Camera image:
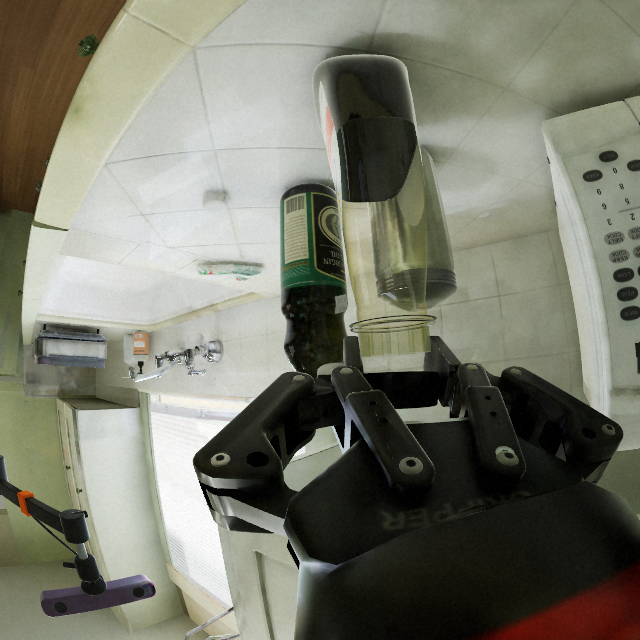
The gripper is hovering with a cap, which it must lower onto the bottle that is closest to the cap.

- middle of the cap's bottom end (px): (396, 373)
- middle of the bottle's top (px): (395, 354)
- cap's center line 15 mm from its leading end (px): (397, 404)
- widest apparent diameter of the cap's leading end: 83 px
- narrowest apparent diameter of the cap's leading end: 4 px
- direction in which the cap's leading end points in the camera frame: [0.01, -0.98, 0.22]
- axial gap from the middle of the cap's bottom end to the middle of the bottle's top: 9.2 mm
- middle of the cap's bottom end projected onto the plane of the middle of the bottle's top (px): (395, 354)
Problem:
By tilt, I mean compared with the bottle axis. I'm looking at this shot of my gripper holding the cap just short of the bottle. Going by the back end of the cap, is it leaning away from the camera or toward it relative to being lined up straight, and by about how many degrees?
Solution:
Toward the camera, 4°
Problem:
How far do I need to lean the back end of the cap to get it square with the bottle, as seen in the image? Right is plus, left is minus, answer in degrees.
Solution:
3°
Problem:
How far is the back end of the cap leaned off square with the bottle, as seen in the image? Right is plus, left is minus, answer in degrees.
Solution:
-3°
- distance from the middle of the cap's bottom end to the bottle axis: 0.7 mm
